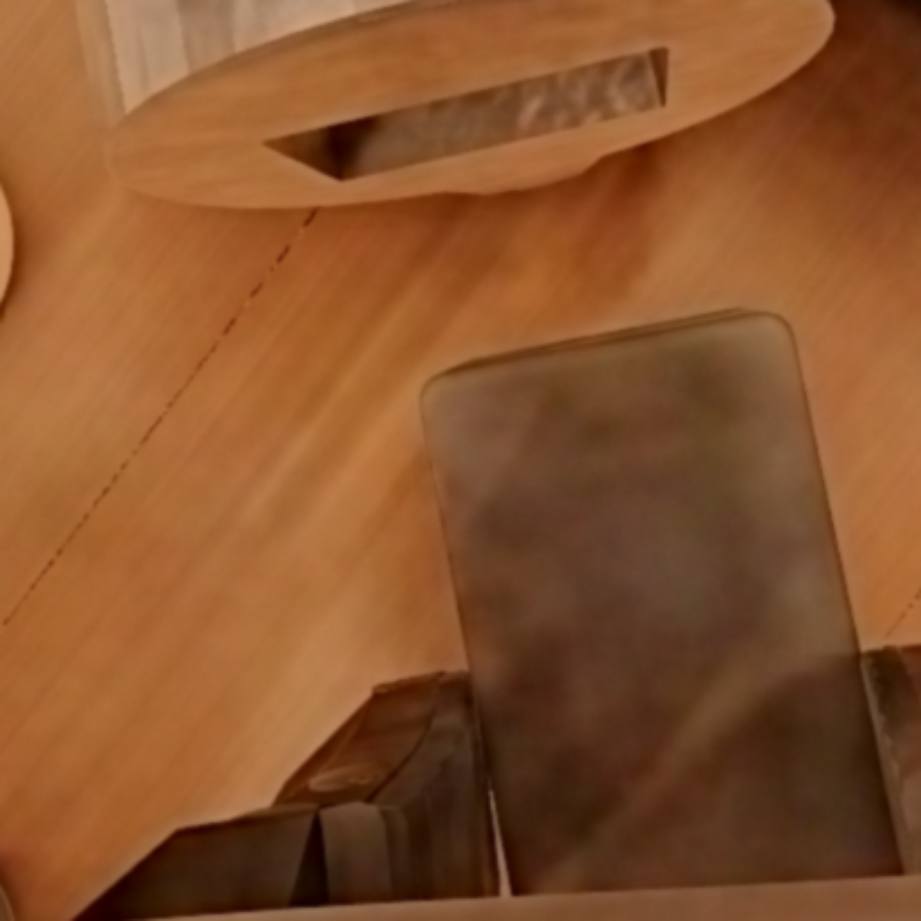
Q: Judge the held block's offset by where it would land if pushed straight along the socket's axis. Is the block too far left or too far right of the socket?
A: right
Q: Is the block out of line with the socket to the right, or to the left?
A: right
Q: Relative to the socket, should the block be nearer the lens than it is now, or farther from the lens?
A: Nearer
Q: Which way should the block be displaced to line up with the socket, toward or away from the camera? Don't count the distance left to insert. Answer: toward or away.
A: toward
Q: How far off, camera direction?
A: 11 mm too far from the camera.
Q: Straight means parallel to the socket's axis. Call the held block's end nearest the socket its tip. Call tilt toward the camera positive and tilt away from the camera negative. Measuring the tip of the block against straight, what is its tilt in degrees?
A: +3°
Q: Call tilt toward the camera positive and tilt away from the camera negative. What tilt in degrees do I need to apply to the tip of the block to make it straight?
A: -3°
